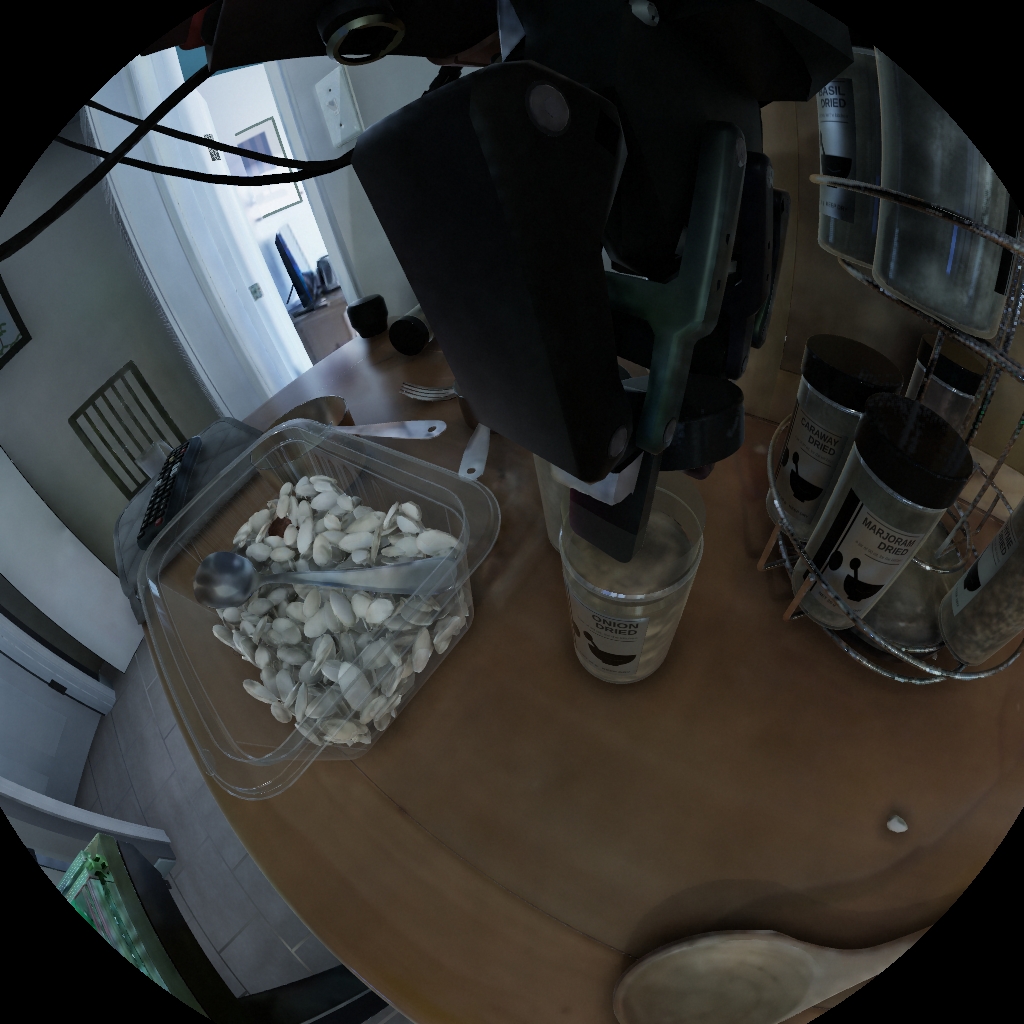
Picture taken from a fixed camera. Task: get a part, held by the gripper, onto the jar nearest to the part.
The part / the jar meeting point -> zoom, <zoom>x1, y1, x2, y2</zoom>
<zoom>490, 290, 850, 650</zoom>
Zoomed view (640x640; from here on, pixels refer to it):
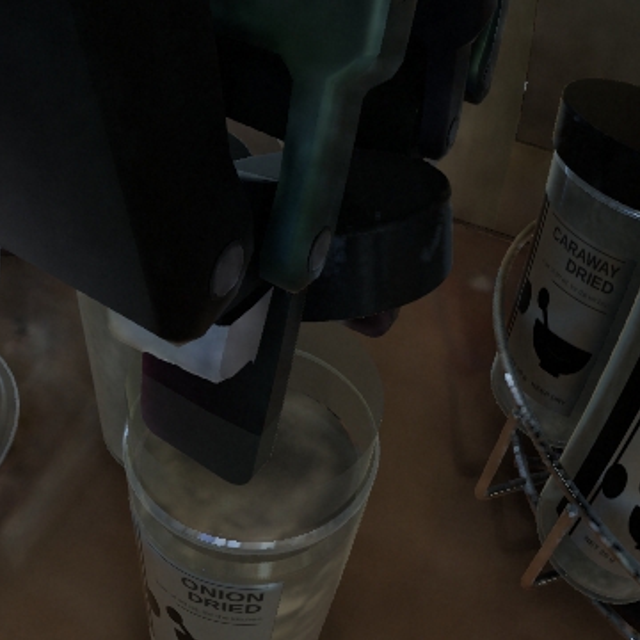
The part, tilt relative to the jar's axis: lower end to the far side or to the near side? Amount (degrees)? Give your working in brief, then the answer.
If it were straight, the part would be seen about 52° from end-on
It's seen about 67° from end-on
Its back end leans 67 - 52 = 15° to the far side, so its lower end points to the near side
Answer: near side, 15°
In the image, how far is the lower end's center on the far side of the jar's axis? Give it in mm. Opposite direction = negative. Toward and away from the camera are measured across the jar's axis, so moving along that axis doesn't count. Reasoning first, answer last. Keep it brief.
Lower end at (314, 258), jar at (255, 384)
Gap along the axis ≈ 8.8 mm
Pushed straight on, it lands at (310, 300)
Its miss has a component of 89.4 px to the far side
Scale that way ≈ 4.44 px/mm
Offset = 89.4 / 4.44 = 20.1 mm
Answer: +20.1
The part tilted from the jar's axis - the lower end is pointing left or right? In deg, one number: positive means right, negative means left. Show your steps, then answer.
Lower end at (314, 258)
10 mm back along its center line: (308, 198)
If it were straight, that would be at (318, 206)
The difference has a component of 9.5 px left
At about 6.5 px/mm, that's 9.5 / 6.5 = 1.5 mm
Its back end leans asin(1.5 / 10) = 9° that way, so its lower end points right
Answer: +9
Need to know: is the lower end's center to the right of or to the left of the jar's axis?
right
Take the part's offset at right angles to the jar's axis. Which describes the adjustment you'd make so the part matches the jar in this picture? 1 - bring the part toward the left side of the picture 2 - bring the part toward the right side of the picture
1
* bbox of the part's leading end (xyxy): [177, 212, 451, 323]
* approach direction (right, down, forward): [0.18, 0.66, 0.73]
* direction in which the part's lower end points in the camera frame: [0.23, 0.84, 0.49]
